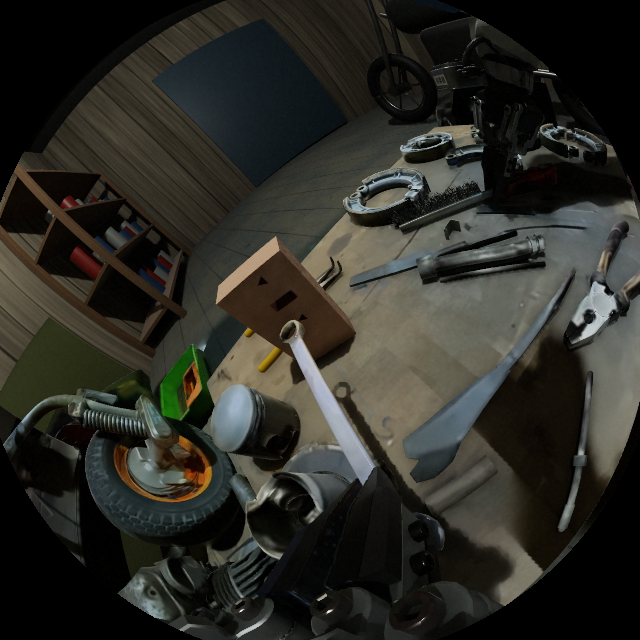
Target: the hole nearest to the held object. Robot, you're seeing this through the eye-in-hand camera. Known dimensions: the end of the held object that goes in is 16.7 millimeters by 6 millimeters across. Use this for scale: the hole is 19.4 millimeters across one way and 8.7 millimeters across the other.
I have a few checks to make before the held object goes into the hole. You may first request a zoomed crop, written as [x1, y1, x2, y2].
[200, 280, 350, 430]
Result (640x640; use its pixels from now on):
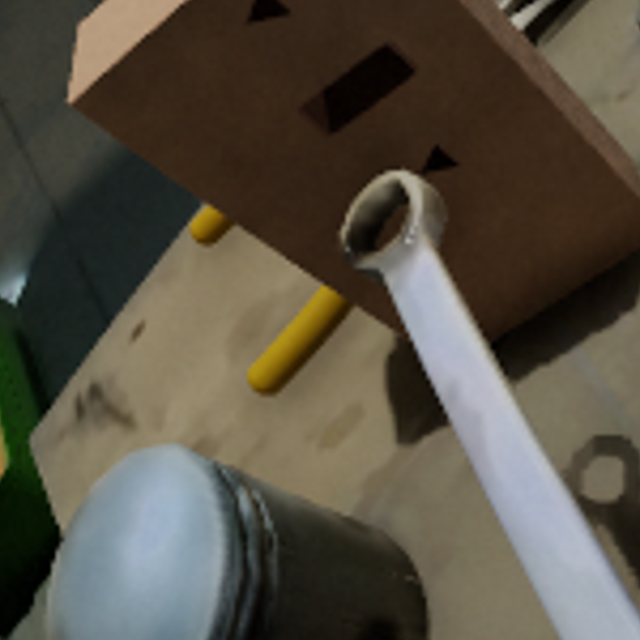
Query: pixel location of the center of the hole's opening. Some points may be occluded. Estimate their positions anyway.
(358, 90)
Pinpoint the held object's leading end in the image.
(377, 196)
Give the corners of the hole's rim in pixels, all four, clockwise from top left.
(300, 108), (386, 42), (417, 72), (332, 135)
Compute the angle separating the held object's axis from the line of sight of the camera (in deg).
38
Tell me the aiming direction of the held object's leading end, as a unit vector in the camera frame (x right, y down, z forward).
[-0.38, -0.54, 0.75]
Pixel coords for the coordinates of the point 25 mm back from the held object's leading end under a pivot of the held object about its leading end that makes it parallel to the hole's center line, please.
(406, 319)
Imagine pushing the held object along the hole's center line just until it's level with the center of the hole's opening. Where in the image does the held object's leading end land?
(354, 94)
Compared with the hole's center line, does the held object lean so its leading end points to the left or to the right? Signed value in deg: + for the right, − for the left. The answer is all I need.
-8
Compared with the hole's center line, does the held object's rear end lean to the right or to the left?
Right
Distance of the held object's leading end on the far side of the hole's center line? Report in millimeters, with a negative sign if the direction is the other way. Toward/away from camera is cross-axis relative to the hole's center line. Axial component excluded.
+1
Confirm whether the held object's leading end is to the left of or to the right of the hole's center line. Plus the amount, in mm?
1 mm left
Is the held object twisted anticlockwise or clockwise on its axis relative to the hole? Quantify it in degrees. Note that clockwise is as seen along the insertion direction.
4° anticlockwise
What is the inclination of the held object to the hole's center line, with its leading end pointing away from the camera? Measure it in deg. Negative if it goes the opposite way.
+6
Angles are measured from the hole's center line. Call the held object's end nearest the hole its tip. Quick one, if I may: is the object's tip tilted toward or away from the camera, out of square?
Away
